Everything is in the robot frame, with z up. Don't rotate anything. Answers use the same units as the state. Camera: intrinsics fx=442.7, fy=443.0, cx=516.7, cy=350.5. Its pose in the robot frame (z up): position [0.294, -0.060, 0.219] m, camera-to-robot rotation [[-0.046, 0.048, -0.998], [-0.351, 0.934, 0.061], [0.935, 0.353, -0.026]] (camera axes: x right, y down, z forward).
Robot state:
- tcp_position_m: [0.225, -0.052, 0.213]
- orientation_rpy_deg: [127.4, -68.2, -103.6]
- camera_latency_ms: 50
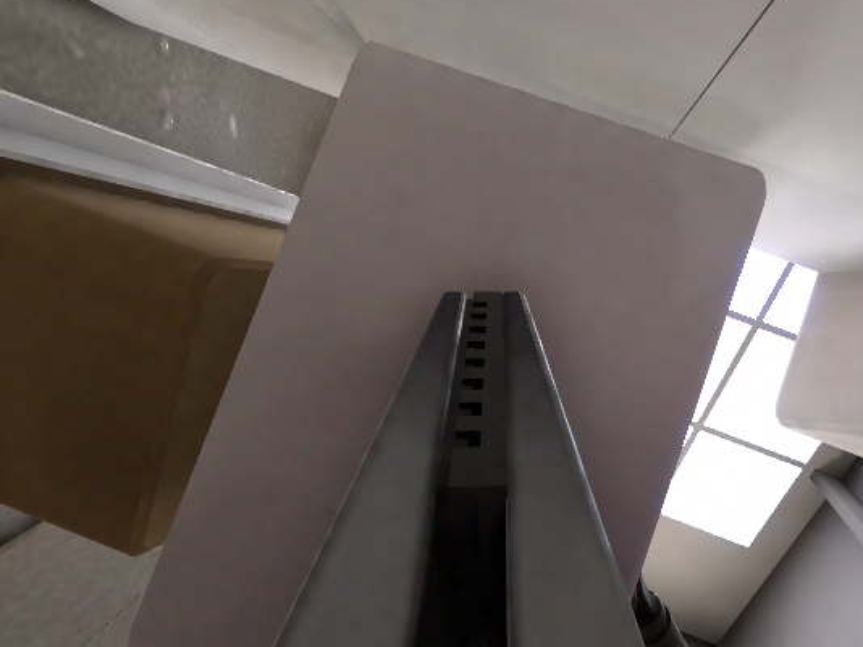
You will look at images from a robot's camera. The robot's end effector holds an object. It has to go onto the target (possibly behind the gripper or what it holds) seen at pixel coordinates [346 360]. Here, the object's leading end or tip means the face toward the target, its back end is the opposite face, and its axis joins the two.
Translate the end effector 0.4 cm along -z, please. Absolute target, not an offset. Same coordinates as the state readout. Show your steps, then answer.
Now at [0.225, -0.052, 0.213]
Move by [0.000, 0.000, -0.004]
x: 0.225 + 0.000 = 0.225
y: -0.052 + 0.000 = -0.052
z: 0.213 - 0.004 = 0.209
Final answer: [0.225, -0.052, 0.209]
